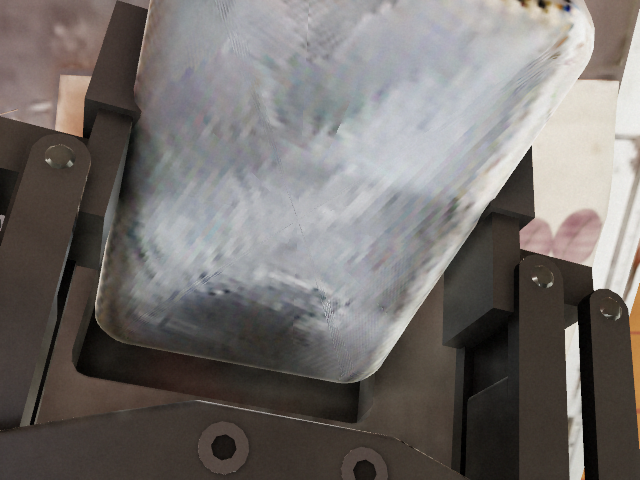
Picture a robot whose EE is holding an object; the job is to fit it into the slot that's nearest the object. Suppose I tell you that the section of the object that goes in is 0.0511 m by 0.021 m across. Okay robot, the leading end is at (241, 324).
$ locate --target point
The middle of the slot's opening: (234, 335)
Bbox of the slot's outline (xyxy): [65, 247, 379, 427]
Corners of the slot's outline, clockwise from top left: (103, 247), (379, 303), (372, 427), (65, 372)
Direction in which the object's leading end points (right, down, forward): [-0.27, 0.67, 0.69]
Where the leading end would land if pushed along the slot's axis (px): (238, 331)
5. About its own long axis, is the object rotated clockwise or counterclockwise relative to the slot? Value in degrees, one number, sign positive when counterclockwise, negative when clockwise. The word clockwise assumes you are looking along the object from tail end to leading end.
+1
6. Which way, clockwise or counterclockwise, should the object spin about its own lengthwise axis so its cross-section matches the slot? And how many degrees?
Clockwise, 1°
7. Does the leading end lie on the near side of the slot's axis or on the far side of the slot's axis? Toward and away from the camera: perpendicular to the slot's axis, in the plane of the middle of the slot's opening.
Far side
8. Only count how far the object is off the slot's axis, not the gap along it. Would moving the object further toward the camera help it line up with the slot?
Yes
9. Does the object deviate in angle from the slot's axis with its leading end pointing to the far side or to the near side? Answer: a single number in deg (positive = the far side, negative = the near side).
-12
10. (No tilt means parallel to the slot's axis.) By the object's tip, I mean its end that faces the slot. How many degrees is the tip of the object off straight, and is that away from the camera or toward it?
12°, toward the camera
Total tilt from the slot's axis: 12°
